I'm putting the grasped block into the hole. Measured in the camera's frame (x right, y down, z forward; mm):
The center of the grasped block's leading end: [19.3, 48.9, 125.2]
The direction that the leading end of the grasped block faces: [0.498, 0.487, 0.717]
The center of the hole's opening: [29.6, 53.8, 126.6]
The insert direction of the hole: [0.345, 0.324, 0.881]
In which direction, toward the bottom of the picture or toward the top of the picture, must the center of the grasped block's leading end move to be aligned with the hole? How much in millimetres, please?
down, 4 mm

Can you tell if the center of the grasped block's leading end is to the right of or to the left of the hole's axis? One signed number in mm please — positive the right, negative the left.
-9

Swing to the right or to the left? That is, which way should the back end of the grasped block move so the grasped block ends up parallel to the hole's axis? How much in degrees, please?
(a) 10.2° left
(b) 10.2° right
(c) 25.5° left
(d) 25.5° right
b

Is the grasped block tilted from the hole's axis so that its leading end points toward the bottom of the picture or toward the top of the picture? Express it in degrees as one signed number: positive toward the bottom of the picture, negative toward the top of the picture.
12.1
